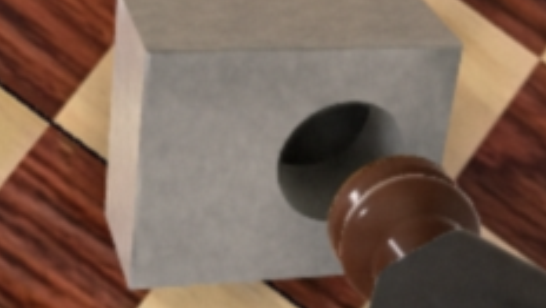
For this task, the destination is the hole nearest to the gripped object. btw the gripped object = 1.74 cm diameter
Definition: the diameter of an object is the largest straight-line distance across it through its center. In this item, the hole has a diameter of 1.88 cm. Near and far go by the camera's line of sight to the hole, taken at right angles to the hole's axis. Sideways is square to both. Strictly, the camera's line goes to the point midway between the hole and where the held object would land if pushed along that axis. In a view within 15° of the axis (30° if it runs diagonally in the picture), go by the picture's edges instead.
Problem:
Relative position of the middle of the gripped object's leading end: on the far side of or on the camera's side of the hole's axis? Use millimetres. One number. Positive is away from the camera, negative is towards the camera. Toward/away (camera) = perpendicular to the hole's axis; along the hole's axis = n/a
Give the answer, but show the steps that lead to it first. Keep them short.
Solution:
Leading end at [395, 218], hole at [343, 163]
Gap along the axis ≈ 20.1 mm
Pushed straight in, it lands at [344, 140]
Its miss has a component of 18.2 px towards the camera
Scale that way ≈ 6.02 px/mm
Offset = 18.2 / 6.02 = 3.0 mm
So: -3.0
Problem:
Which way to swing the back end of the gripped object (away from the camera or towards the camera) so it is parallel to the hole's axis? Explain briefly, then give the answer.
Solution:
If it were straight, the gripped object would be seen about 38° from end-on
It's seen about 32° from end-on
Its back end leans 38 - 32 = 6° towards the camera, so its leading end points away from the camera
So: Away
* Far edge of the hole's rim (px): [372, 209]
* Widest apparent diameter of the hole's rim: 137 px
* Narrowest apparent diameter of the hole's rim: 111 px
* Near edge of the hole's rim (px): [312, 114]
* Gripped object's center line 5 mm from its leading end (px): [406, 237]
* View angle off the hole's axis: 35°
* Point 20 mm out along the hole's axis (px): [392, 241]
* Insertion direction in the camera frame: [-0.29, -0.47, 0.84]
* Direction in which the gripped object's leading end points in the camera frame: [-0.23, -0.39, 0.89]
